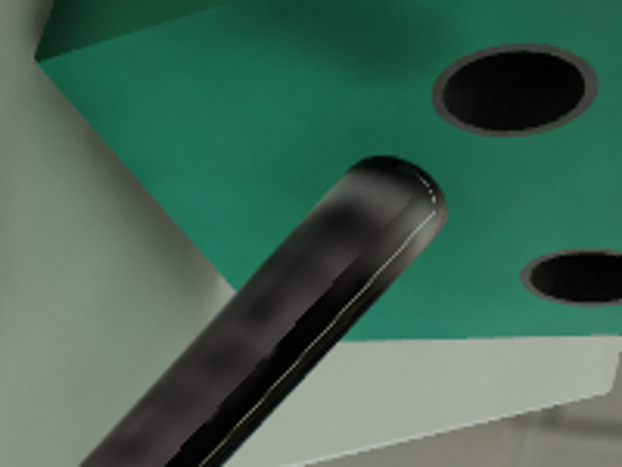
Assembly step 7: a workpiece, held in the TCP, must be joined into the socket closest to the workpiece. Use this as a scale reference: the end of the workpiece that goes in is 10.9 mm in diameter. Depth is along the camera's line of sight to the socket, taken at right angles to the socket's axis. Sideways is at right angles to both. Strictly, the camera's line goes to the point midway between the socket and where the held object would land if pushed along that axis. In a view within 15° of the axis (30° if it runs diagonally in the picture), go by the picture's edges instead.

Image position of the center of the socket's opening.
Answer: (511, 93)
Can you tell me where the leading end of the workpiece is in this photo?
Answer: (406, 186)
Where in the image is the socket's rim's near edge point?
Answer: (526, 50)
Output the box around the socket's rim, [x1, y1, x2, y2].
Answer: [442, 50, 585, 131]
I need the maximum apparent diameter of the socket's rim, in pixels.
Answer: 144
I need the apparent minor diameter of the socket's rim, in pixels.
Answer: 80
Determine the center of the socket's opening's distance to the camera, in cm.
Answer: 12.6 cm
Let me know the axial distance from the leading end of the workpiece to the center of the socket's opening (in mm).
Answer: 10.6
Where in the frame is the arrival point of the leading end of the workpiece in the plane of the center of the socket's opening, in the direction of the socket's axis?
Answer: (435, 94)
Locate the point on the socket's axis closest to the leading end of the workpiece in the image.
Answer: (481, 189)
